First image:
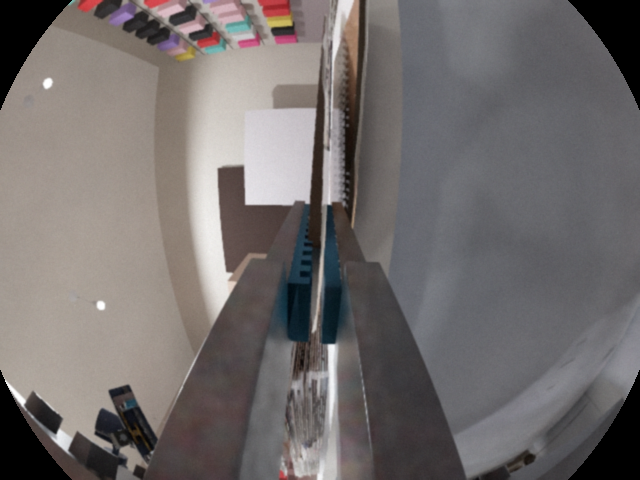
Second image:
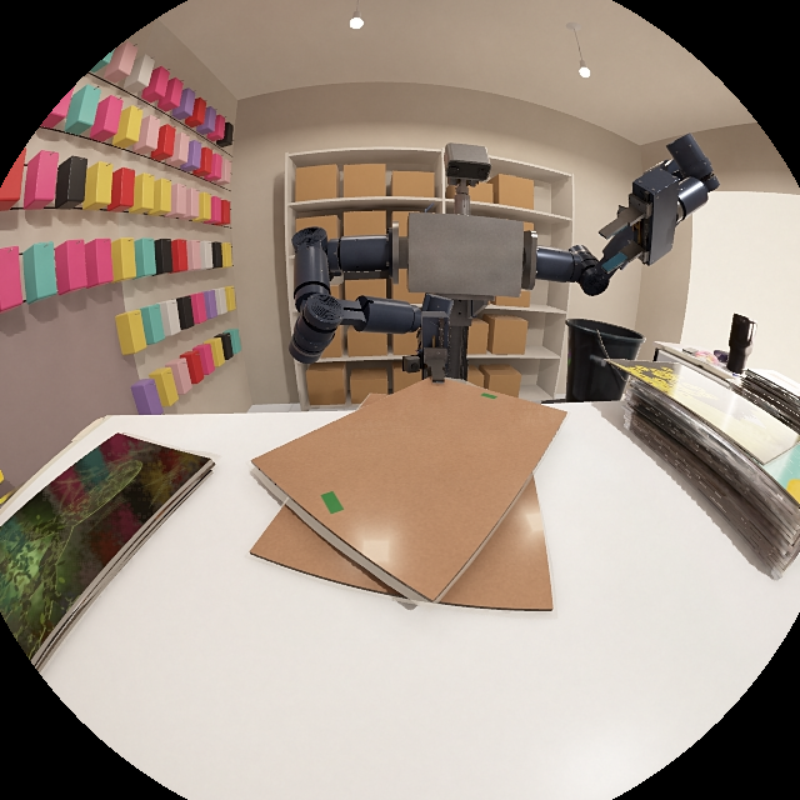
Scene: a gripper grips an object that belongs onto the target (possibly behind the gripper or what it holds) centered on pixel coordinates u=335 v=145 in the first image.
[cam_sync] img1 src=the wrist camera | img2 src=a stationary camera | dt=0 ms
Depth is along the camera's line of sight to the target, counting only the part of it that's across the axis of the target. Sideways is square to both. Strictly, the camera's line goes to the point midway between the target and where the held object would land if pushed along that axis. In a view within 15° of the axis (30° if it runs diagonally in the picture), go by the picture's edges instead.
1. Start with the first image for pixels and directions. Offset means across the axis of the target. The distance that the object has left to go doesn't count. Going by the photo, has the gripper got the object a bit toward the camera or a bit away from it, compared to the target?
A bit toward the camera, 23.3 mm.

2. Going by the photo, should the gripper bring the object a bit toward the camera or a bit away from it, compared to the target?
A bit away from the camera, 23.3 mm.

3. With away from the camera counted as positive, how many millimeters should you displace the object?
23.3 mm

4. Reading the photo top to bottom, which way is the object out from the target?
Toward the bottom

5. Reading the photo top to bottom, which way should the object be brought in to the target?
Toward the top

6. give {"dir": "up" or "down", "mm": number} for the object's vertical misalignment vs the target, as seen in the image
{"dir": "down", "mm": 11.2}
